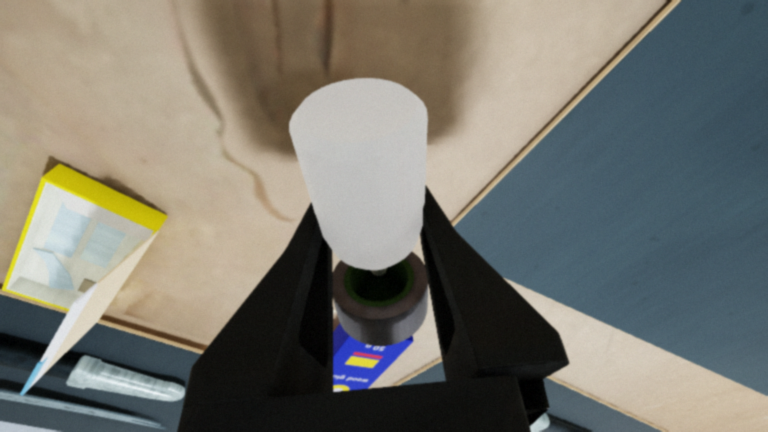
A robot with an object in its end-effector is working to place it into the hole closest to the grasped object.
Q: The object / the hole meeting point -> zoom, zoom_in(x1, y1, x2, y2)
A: zoom_in(240, 50, 550, 360)
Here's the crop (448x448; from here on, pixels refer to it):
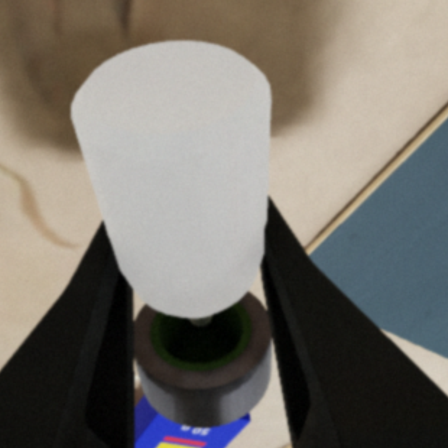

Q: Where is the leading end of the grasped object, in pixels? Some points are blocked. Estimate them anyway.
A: [200, 316]

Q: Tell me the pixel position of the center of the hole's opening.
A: [200, 328]

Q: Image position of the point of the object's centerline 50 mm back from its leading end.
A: [185, 202]

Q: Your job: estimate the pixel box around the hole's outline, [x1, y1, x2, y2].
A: [158, 297, 242, 363]

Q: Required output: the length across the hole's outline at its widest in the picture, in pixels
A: 85 px

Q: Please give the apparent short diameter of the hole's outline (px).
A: 66 px

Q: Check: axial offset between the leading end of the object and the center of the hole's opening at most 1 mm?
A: Yes

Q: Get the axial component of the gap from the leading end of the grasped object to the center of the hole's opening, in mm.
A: 0.5 mm

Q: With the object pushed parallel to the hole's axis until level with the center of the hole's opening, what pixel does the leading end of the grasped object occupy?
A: [200, 317]

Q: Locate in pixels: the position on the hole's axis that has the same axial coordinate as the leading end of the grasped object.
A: [200, 327]

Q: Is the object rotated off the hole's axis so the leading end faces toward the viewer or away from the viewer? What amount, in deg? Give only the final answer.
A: Away, 7.3 degrees

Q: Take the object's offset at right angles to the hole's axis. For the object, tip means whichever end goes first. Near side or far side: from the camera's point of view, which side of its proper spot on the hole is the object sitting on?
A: Far side

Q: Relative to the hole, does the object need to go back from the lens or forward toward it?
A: Forward toward the lens, 4.2 mm.
